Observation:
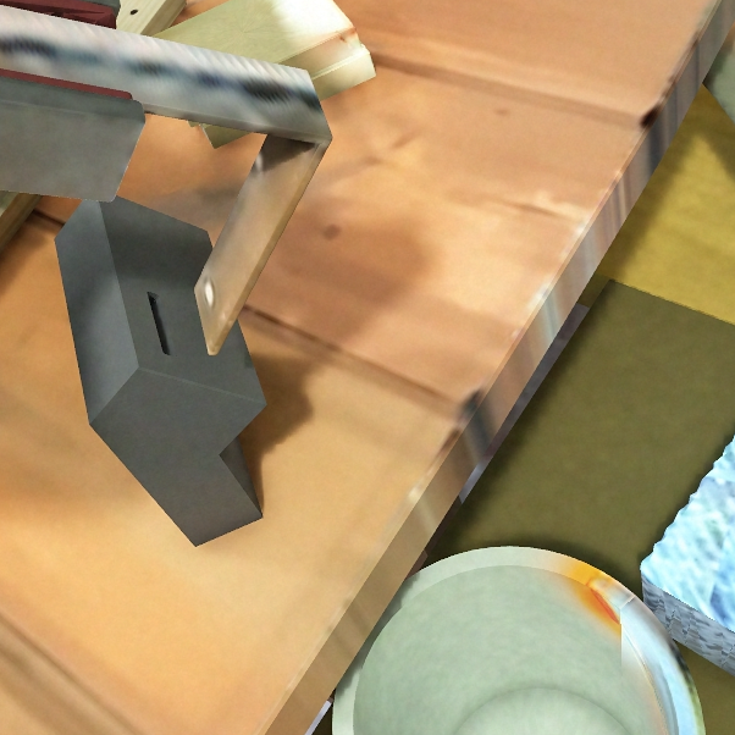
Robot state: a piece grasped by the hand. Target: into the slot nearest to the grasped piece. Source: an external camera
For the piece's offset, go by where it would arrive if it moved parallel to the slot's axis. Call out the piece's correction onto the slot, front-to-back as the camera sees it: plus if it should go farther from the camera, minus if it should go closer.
+7.4 mm
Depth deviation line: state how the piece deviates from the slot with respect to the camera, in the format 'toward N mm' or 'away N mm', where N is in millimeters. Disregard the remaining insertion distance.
toward 7.4 mm
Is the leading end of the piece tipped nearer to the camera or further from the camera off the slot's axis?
Further
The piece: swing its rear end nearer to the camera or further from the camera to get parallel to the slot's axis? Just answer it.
Further
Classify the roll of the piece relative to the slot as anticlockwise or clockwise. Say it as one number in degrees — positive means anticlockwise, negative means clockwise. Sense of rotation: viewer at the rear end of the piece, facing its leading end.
0
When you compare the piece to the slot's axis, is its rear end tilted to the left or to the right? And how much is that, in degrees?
Left, 9 deg
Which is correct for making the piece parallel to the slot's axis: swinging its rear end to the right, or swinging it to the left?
Right
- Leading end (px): (204, 321)
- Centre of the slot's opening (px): (161, 323)
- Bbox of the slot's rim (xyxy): [146, 290, 177, 357]
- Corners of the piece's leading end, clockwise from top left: (192, 288), (201, 289), (217, 356), (207, 356)
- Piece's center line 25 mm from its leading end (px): (247, 246)
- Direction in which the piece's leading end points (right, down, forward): [-0.39, 0.65, 0.65]
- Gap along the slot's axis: 1.23 cm
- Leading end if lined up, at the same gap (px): (191, 288)
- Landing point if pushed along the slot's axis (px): (173, 357)
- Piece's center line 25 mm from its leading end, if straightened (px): (272, 244)
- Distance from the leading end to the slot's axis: 1.03 cm
